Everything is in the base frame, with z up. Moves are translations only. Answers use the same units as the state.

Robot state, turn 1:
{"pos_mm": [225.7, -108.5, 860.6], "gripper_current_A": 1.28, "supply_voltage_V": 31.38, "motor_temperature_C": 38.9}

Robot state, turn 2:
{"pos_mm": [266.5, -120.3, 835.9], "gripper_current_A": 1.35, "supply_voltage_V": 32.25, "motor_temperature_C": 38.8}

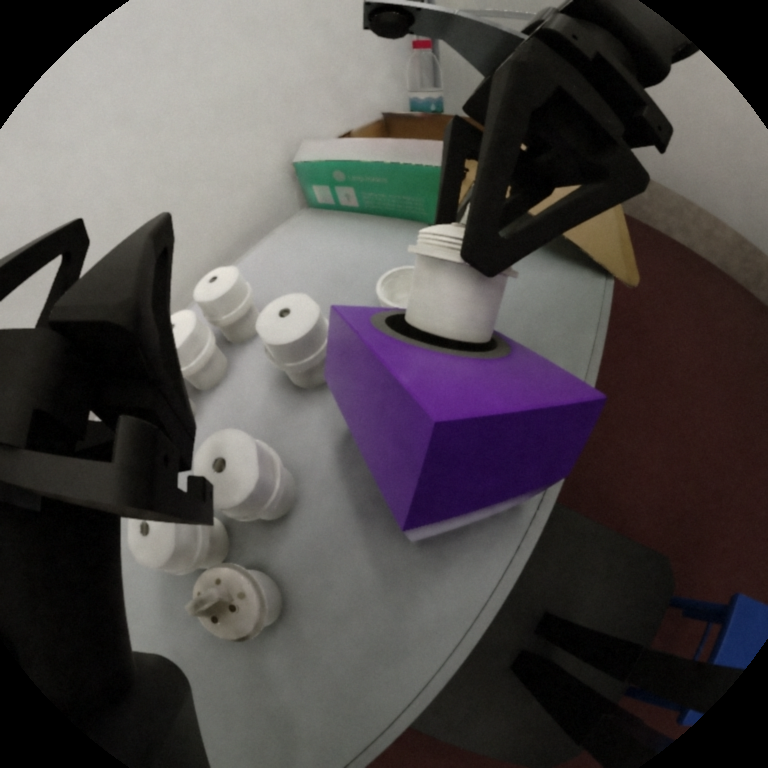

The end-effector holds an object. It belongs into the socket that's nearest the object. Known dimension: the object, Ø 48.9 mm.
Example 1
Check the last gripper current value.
1.35 A
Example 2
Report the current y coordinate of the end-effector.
-120.3
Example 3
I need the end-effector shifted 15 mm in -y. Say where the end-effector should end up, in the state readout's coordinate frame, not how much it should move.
[266.5, -135.3, 835.9]
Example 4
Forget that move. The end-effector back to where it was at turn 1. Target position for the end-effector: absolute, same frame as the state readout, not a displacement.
[225.7, -108.5, 860.6]
